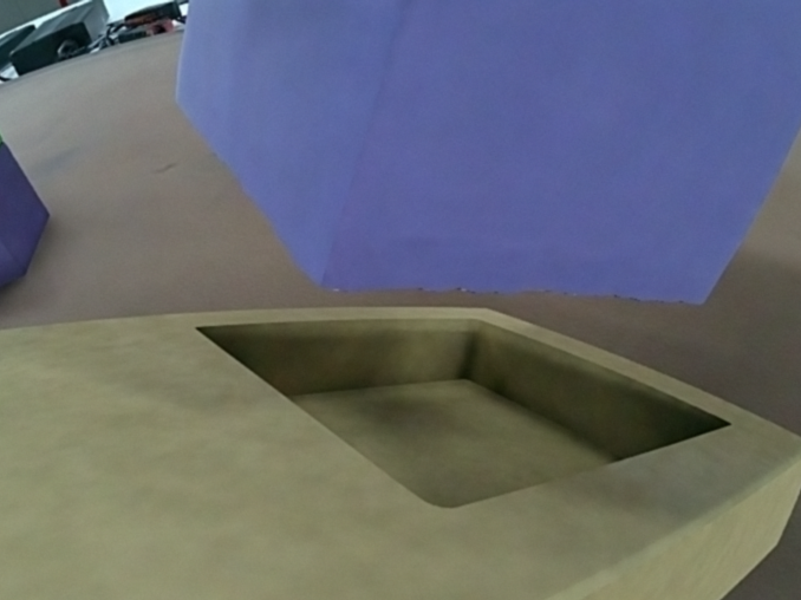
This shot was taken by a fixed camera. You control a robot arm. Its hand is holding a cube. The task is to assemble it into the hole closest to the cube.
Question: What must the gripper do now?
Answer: Tilt the cube's rear end 13° to the left and 19° further from the camera, pivoting on its leading end. Turn it 3° anticlockwise, as seen from its rear end. Move the cube 7.8 mm to the right and 3.5 mm further from the camera. Then push it straight in.
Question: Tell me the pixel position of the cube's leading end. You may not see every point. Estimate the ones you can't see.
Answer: (435, 179)
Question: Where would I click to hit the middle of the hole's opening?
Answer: (467, 367)
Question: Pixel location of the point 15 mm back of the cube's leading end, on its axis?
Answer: (469, 77)
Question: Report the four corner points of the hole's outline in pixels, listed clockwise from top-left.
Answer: (192, 326), (476, 318), (734, 424), (435, 512)
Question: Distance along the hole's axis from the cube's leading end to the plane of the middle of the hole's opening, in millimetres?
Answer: 26.4 mm
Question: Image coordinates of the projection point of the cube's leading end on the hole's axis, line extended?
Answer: (492, 189)
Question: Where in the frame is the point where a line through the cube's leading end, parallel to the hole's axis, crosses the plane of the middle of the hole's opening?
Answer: (414, 364)
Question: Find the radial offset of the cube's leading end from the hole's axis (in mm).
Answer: 8.5
